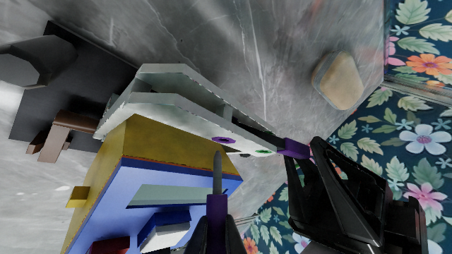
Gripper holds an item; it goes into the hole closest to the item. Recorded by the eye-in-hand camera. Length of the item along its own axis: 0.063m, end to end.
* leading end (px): (217, 150)
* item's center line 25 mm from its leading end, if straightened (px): (212, 188)
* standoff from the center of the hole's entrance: 7.2 mm
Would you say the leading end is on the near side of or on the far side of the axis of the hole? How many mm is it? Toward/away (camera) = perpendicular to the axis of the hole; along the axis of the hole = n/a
Unclear from this view: probably between 4.0 mm to the near side and 8.0 mm to the far side. A closer look or another angle would help.
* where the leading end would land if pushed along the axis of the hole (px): (219, 141)
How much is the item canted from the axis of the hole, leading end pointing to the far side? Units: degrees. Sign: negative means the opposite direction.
2.0
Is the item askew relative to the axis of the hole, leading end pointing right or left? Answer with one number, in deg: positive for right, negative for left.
-6.6
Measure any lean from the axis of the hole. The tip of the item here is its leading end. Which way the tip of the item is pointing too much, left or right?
It points too much to the left.
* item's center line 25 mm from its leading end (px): (217, 188)
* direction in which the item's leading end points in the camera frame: [-0.01, -0.93, 0.37]
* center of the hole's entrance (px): (223, 140)
